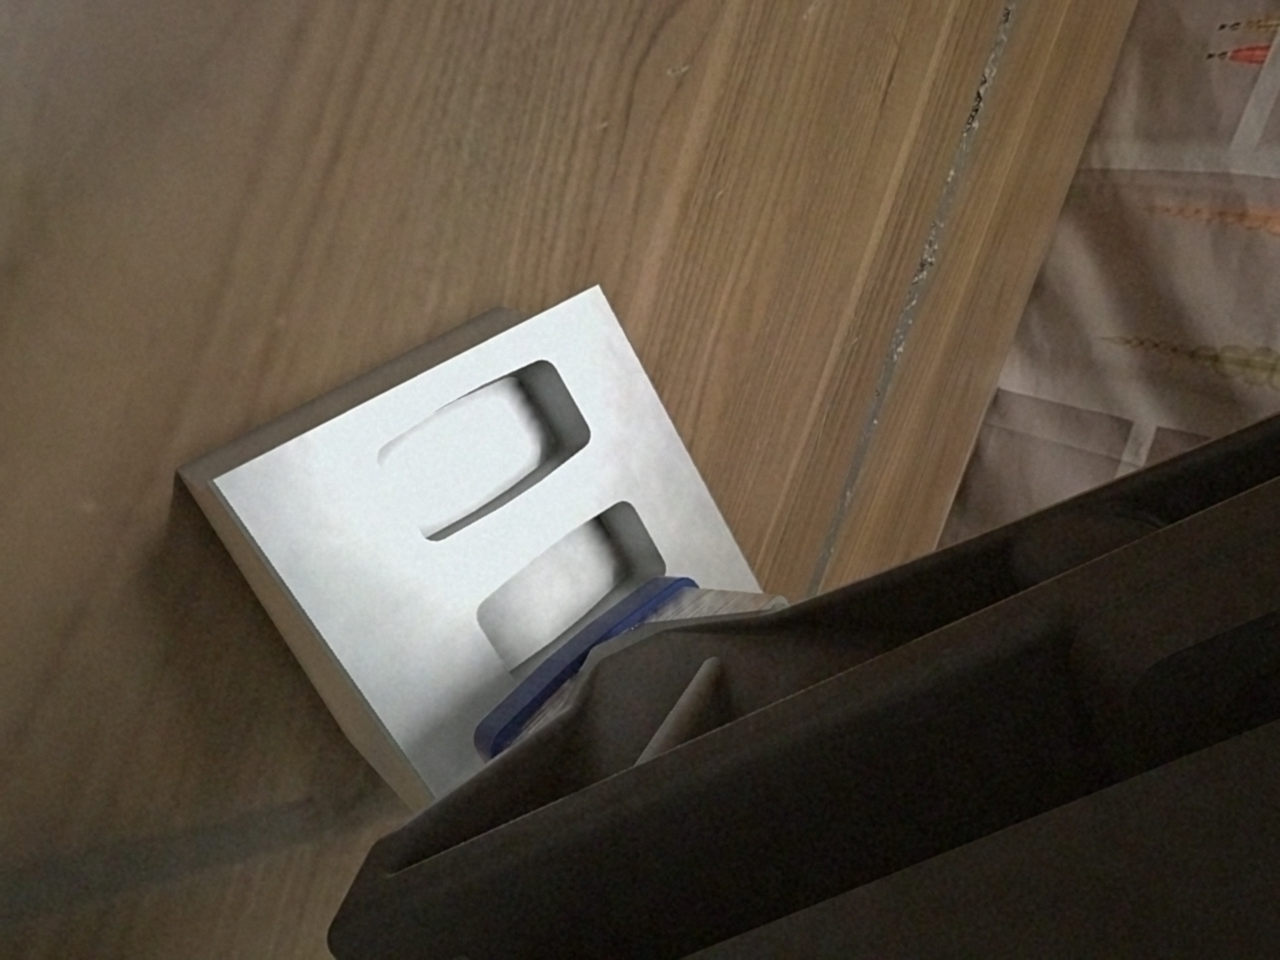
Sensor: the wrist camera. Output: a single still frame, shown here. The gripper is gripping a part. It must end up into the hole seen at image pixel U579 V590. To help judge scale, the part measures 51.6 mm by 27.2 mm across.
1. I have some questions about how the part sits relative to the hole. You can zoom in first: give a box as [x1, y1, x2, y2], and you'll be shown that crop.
[140, 290, 810, 960]
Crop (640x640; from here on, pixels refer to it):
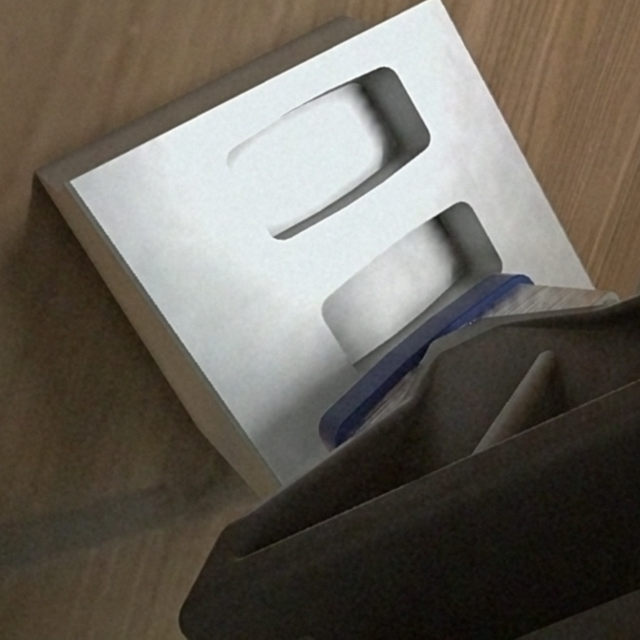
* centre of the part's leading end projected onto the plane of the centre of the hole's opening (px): (370,361)
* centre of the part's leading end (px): (438,383)
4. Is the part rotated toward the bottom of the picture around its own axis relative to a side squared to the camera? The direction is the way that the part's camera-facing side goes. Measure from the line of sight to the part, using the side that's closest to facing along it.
no
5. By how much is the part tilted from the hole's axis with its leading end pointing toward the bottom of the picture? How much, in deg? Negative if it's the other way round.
-1
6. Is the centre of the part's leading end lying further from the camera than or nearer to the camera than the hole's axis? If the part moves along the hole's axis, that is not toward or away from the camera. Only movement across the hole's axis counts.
nearer
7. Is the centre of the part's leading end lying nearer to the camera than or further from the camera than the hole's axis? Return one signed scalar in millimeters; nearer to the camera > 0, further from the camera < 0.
9.4
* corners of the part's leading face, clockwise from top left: (304,417), (493,262), (546,356), (376,522)
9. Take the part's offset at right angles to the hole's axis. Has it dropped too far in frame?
Yes
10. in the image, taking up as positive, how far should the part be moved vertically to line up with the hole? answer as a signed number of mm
+21.2 mm
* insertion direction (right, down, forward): [-0.53, 0.09, 0.84]
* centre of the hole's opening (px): (419,286)
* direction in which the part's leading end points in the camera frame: [-0.52, 0.08, 0.85]
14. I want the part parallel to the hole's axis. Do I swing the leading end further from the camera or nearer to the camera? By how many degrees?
1 degree nearer
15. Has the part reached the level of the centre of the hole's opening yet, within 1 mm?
no
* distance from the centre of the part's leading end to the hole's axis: 23.2 mm
